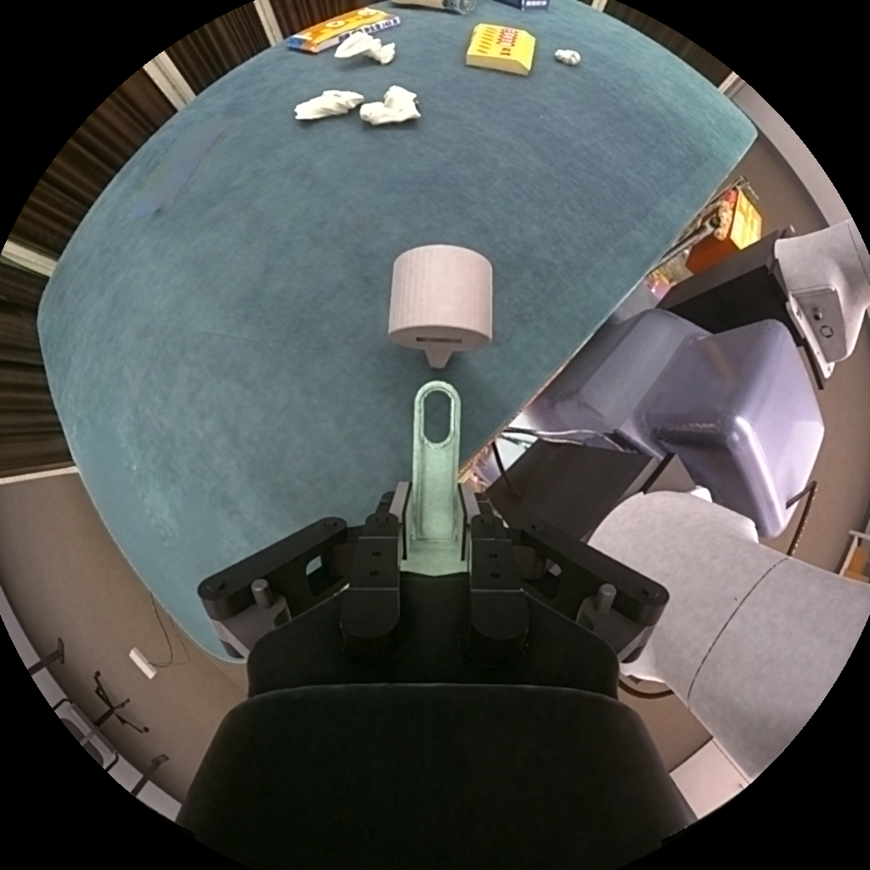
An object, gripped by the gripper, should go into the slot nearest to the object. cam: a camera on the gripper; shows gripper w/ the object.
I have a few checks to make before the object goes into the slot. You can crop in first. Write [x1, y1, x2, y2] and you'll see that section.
[310, 250, 600, 540]
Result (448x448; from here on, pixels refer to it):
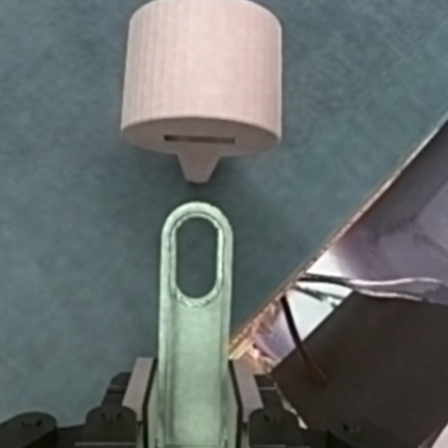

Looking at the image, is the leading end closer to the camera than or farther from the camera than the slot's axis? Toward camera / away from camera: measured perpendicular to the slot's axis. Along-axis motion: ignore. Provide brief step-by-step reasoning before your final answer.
Leading end at (198, 202), slot at (200, 139)
Gap along the axis ≈ 20.4 mm
Pushed straight in, it lands at (201, 134)
Its miss has a component of 5.0 px closer to the camera
Scale that way ≈ 0.83 px/mm
Offset = 5.0 / 0.83 = 6.0 mm
=> closer

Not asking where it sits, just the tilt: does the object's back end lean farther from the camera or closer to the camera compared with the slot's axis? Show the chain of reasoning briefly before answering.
If it were straight, the object would be seen about 83° from end-on
It's seen about 93° from end-on
Its back end leans 93 - 83 = 10° farther from the camera, so its leading end points closer to the camera
=> farther

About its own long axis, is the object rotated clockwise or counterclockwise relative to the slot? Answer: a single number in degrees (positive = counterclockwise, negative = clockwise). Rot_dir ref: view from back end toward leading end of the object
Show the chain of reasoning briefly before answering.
Across its leading end, its midline runs from (180, 202) to (216, 203)
Matched to the slot, that would run from (180, 202) to (216, 203)
So it's rolled about 0°
=> 0

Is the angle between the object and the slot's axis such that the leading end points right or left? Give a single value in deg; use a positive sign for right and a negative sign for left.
-1

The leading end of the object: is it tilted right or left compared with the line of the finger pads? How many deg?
1° right

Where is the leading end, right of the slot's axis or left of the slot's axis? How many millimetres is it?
0.1 mm right

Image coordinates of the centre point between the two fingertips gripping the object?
(192, 395)

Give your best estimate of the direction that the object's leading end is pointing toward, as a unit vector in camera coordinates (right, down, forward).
[0.03, -0.98, -0.22]

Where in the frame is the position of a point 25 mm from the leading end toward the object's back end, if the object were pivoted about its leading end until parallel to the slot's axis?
(194, 289)
